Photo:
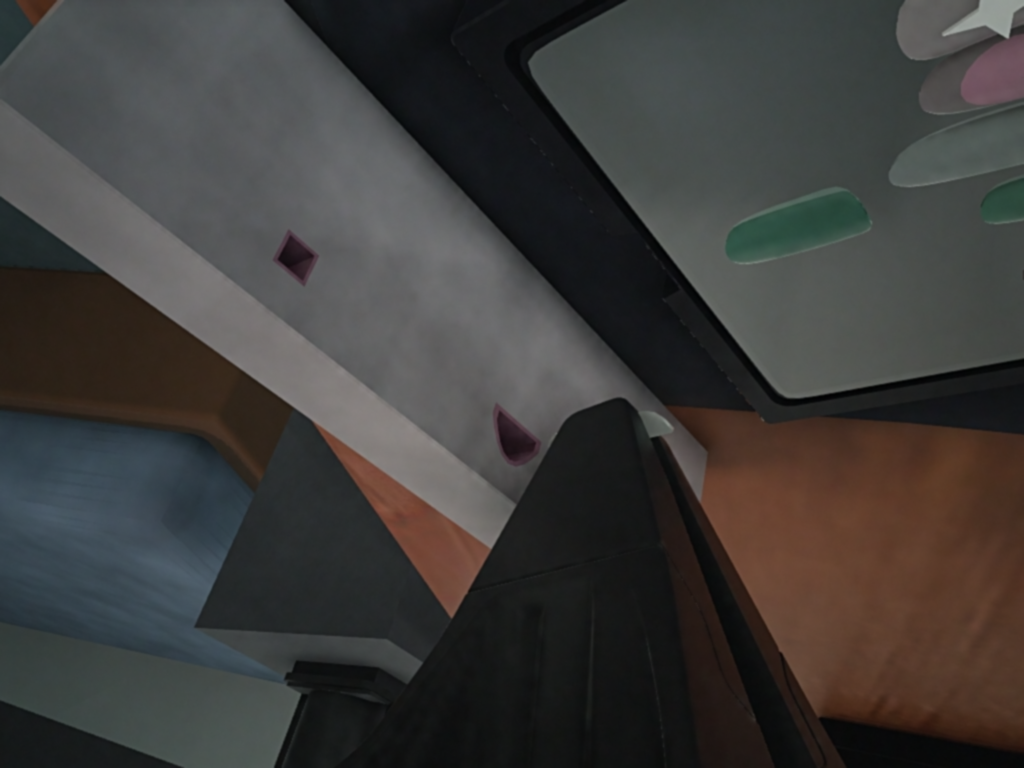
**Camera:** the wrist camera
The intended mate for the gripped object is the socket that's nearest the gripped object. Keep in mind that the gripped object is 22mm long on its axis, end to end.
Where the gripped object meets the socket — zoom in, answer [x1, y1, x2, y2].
[440, 320, 720, 600]
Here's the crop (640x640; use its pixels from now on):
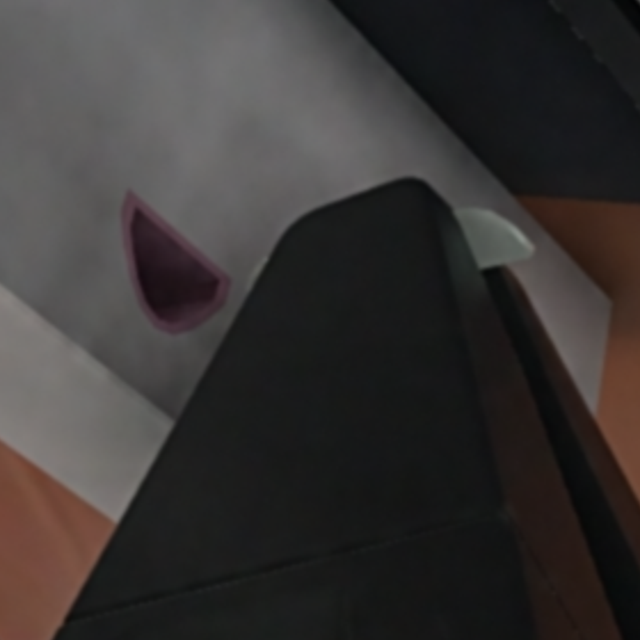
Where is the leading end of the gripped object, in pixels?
x=253, y=290
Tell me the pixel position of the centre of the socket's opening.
x=168, y=280
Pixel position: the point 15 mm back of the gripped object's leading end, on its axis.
x=433, y=256
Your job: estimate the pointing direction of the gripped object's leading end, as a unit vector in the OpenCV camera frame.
[-0.76, 0.19, 0.62]
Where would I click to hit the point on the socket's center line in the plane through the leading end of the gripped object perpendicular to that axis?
x=248, y=266
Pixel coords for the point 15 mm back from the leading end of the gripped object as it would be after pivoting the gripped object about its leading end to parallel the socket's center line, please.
x=434, y=259
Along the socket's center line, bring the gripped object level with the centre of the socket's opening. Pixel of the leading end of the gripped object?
x=172, y=304
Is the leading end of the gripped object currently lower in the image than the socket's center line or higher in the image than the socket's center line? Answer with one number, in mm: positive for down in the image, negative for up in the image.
2
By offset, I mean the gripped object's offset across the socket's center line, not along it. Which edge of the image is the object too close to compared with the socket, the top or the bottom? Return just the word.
bottom
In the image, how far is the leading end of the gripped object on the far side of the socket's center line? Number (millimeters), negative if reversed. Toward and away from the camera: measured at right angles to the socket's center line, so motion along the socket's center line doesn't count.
0
